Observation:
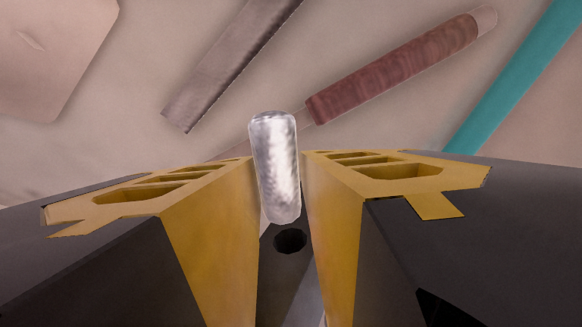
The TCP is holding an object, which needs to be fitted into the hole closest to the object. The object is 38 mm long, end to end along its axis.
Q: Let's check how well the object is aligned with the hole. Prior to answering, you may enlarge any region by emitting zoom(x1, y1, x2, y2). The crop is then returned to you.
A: zoom(180, 50, 440, 310)
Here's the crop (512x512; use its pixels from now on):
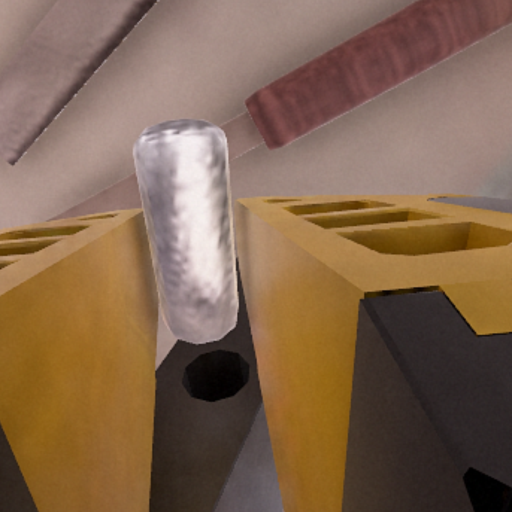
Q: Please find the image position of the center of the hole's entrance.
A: (215,374)
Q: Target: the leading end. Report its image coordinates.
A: (202,323)
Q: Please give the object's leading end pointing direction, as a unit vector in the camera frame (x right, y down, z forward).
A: [0.08, 0.86, 0.51]
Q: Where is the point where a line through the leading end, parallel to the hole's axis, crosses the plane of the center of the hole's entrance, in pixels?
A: (218,392)
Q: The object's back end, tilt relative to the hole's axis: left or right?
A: right
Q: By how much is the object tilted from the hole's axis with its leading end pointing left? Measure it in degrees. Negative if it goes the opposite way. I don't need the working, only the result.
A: 4
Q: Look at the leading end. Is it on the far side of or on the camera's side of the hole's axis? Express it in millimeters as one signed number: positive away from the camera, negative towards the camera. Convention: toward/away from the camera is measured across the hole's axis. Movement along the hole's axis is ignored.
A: -5.2
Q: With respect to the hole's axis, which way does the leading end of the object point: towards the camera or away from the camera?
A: away
